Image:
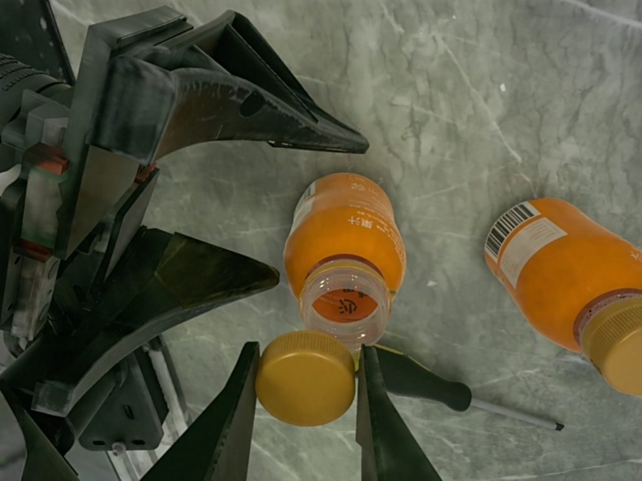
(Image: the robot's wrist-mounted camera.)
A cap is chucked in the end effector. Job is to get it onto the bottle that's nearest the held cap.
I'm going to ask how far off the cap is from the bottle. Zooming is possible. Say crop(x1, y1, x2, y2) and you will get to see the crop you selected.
crop(230, 230, 470, 470)
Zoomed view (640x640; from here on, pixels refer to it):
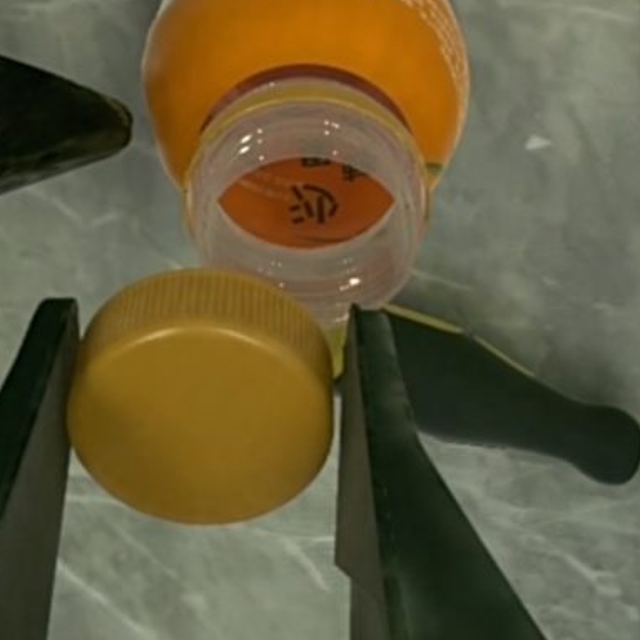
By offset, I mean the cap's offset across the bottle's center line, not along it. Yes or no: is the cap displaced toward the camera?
No
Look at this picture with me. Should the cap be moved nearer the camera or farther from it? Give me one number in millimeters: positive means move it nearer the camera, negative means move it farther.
+21 mm
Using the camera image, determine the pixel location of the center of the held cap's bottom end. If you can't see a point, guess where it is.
[205, 371]
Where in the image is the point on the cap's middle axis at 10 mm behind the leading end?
[201, 419]
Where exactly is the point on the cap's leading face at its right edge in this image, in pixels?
[333, 378]
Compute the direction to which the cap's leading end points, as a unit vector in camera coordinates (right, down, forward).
[0.03, -0.41, 0.91]
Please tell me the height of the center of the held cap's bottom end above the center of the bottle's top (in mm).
6
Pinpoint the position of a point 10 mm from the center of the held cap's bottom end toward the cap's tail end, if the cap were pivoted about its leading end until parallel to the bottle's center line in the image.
[199, 420]
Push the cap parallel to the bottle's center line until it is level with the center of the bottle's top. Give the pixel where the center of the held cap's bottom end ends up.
[208, 344]
